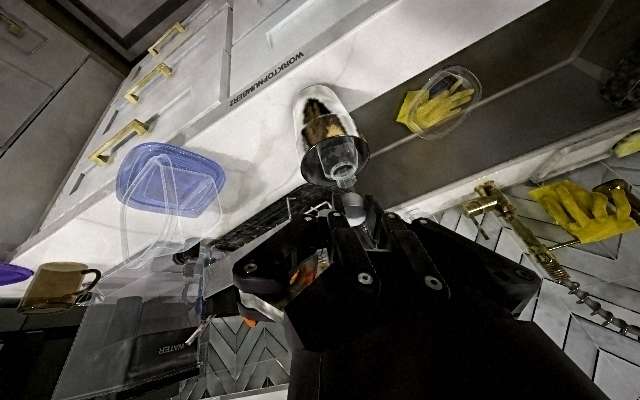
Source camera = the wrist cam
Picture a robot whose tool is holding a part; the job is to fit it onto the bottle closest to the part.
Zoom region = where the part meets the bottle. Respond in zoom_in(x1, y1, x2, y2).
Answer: zoom_in(320, 160, 420, 260)
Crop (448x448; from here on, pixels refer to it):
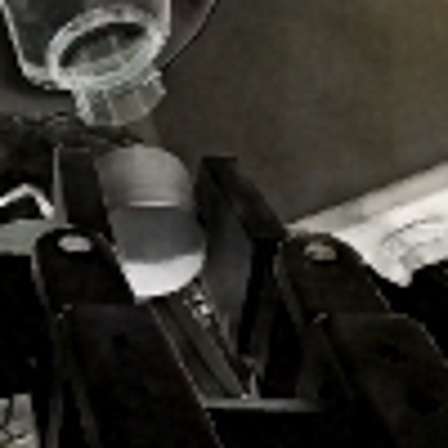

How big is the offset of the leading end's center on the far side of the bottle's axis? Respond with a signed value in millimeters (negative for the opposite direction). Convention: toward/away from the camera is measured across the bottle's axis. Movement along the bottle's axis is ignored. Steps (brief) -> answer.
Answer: Leading end at (133, 191), bottle at (122, 101)
Gap along the axis ≈ 15.8 mm
Pushed straight on, it lands at (110, 129)
Its miss has a component of 21.9 px away from the camera
Scale that way ≈ 2.63 px/mm
Offset = 21.9 / 2.63 = 8.3 mm
Final answer: +8.3

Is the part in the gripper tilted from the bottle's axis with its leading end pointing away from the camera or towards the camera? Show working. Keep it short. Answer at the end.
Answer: If it were straight, the part would be seen about 62° from end-on
It's seen about 39° from end-on
Its tail end leans 62 - 39 = 23° towards the camera, so its leading end points away from the camera
Final answer: Away

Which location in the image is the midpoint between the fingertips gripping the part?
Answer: (137, 194)

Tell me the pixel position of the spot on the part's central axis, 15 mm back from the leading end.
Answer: (143, 240)

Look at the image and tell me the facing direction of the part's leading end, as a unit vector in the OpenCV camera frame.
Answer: [0.00, -0.60, 0.80]

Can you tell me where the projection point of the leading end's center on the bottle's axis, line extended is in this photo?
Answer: (146, 165)

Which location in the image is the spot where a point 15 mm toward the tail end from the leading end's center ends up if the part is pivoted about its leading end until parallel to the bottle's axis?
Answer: (156, 256)
